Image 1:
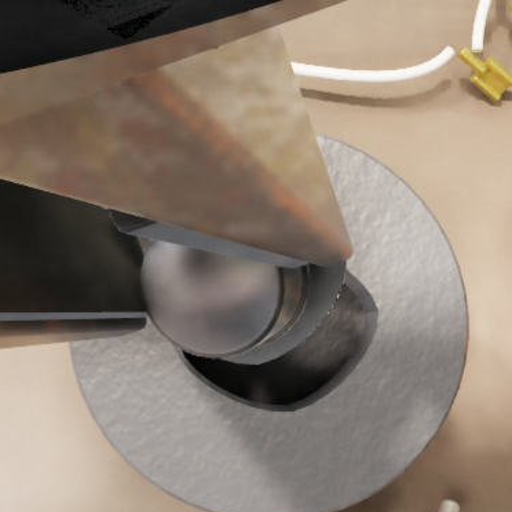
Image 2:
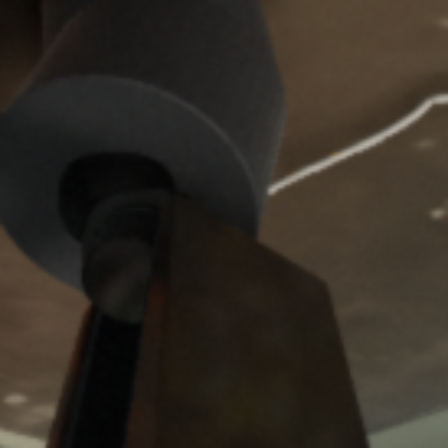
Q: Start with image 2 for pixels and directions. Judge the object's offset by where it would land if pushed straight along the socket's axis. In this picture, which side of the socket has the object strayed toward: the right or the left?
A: It has strayed toward the right.

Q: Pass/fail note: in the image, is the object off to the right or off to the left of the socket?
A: Off to the right

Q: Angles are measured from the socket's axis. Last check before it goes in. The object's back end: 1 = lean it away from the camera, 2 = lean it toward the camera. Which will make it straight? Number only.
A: 1
